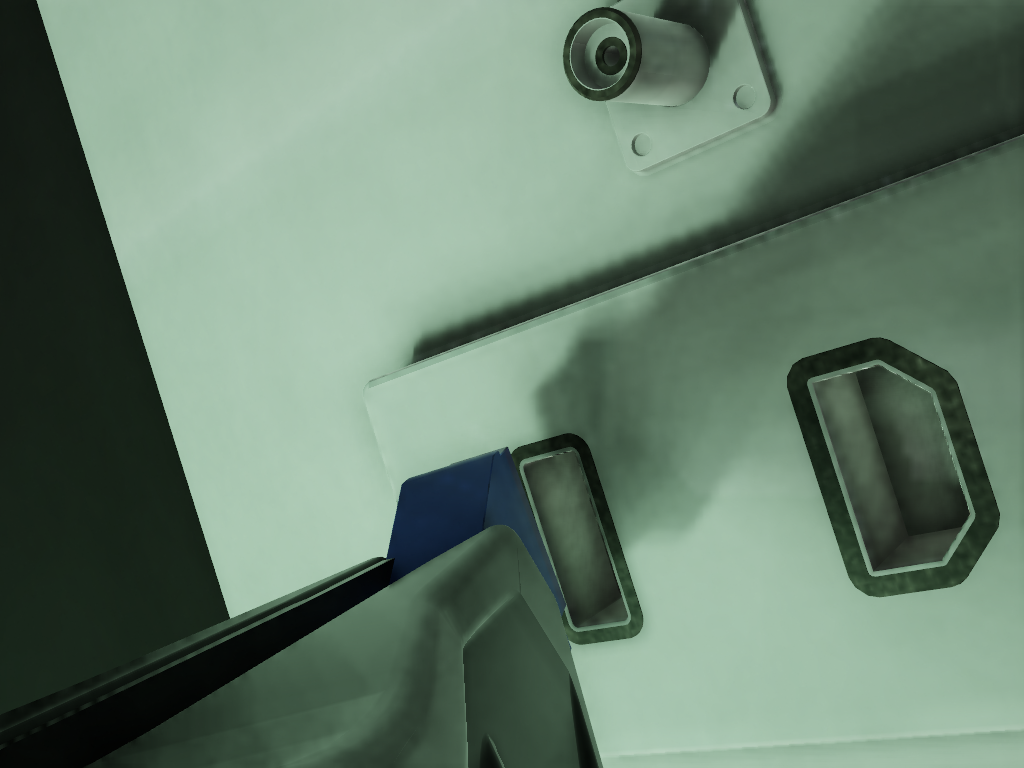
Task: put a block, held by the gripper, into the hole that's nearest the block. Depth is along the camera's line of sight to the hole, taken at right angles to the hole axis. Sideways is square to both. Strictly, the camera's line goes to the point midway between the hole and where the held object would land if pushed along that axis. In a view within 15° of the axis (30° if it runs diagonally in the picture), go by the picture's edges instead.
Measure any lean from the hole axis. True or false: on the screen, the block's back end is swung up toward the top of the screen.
False
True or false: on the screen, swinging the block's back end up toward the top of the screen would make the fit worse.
False
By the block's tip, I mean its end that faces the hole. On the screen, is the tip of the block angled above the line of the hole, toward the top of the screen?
Yes
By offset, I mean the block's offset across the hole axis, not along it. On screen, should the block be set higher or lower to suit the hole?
lower
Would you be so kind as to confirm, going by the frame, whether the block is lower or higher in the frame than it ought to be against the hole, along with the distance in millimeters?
Higher, 3.7 mm
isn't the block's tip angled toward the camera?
no
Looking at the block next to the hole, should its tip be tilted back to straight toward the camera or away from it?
Its tip should be tilted back toward the camera.
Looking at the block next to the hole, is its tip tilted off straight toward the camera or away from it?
Its tip is tilted off away from the camera.
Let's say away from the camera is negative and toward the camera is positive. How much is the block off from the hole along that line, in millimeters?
-1.0 mm
